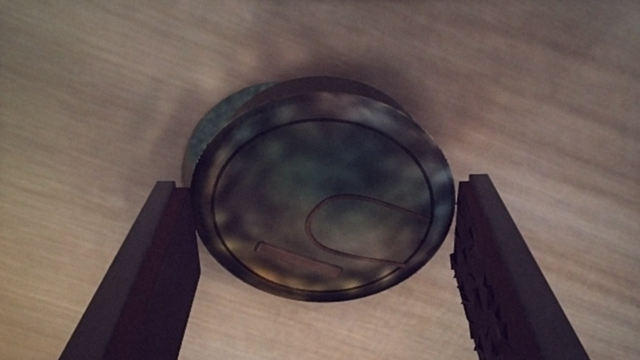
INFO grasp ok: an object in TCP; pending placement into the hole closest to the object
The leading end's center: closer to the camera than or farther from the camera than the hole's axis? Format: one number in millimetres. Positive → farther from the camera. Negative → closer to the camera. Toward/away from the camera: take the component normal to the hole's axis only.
-7.0
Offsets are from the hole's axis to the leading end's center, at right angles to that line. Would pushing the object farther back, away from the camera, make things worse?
No
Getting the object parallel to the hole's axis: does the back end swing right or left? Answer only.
right
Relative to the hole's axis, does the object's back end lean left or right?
left
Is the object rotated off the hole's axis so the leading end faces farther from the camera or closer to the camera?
closer
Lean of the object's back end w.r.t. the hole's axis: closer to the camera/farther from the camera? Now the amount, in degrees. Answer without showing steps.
farther, 9.5°
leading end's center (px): (321, 168)
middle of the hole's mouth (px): (285, 178)
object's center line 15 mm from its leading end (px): (321, 216)
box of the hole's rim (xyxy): [183, 81, 386, 263]
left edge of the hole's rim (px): (183, 189)
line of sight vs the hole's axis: 26.4°
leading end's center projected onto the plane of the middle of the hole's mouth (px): (317, 145)
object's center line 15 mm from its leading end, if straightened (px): (327, 204)
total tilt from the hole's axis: 10.7°
